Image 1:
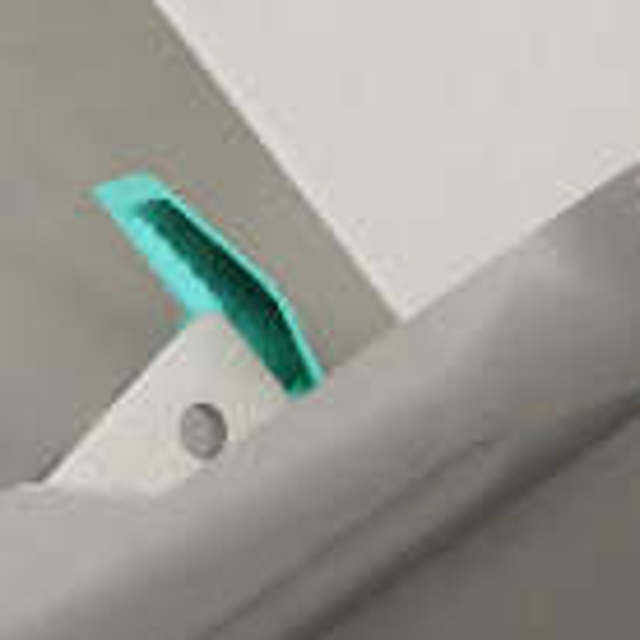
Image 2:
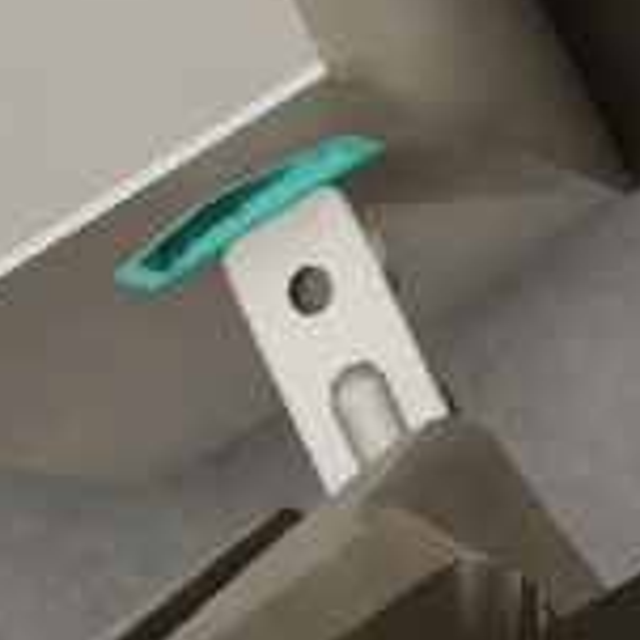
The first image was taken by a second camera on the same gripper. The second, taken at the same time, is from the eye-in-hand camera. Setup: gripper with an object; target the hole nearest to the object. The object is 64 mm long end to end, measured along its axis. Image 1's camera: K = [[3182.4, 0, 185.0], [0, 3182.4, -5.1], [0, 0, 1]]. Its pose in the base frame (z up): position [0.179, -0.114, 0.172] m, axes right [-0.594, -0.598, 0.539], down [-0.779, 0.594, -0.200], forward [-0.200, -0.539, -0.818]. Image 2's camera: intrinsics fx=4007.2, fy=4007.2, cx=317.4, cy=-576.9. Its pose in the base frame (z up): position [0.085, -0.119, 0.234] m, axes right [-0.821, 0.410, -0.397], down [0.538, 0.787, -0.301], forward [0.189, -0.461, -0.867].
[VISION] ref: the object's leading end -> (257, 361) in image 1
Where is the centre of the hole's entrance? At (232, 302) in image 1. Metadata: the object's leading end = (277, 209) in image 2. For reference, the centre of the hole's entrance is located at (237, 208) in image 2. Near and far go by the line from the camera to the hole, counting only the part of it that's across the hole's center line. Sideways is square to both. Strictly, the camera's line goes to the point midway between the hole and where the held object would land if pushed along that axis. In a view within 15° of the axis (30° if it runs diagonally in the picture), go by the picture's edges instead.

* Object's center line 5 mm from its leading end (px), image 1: (182, 446)
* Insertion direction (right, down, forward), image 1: [0.60, -0.59, 0.54]
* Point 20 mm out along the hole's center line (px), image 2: (421, 612)
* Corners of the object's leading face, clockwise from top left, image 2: (210, 246), (333, 169), (344, 172), (222, 249)
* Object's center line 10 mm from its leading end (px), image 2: (370, 407)
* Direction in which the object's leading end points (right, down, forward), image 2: [-0.42, -0.78, 0.46]
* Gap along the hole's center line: 1.4 mm
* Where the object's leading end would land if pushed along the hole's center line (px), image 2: (265, 182)
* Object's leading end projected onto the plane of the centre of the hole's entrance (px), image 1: (277, 338)
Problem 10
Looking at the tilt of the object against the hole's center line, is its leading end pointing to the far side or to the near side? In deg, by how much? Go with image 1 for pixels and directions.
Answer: 0 deg
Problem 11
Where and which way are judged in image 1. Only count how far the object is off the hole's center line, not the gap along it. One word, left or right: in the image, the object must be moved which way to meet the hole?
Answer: left
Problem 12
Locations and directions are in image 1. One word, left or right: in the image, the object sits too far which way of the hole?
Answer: right
